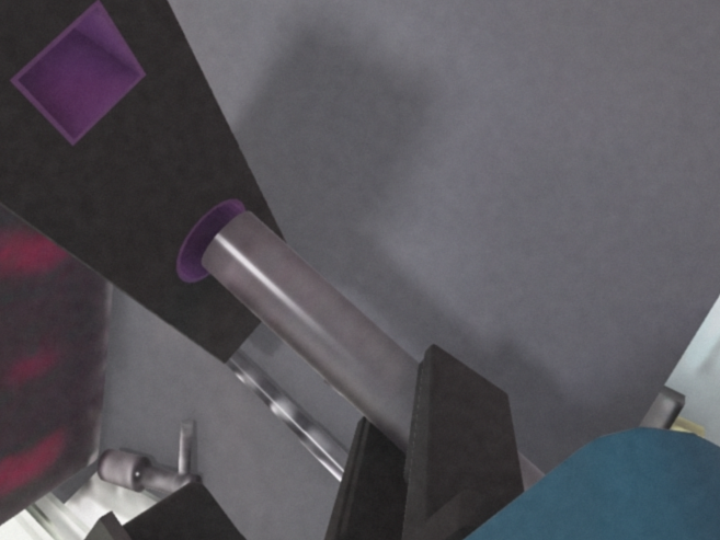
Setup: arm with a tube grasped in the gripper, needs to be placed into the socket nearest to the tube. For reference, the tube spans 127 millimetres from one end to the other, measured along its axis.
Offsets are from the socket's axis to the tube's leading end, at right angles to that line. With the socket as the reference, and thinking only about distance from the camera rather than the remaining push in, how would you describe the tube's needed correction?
Further from the camera
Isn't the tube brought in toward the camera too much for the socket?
Yes
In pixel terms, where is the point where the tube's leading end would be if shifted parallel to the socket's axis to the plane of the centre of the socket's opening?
(216, 230)
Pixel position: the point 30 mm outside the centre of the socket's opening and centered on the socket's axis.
(290, 304)
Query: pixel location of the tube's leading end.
(223, 235)
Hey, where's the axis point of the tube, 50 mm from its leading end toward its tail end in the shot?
(357, 358)
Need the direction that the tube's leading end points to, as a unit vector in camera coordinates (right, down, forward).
[-0.74, -0.65, 0.16]
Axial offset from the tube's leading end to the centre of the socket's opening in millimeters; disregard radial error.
2.7 mm
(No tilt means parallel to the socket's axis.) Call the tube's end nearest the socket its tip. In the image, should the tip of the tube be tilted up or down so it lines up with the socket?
down
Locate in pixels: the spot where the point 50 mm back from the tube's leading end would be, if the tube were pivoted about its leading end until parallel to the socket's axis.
(362, 346)
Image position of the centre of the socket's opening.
(212, 241)
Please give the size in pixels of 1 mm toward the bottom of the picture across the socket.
3.5
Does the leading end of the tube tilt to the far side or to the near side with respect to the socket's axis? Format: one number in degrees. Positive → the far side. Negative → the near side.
-11
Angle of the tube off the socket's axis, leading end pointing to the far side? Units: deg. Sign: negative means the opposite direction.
-11
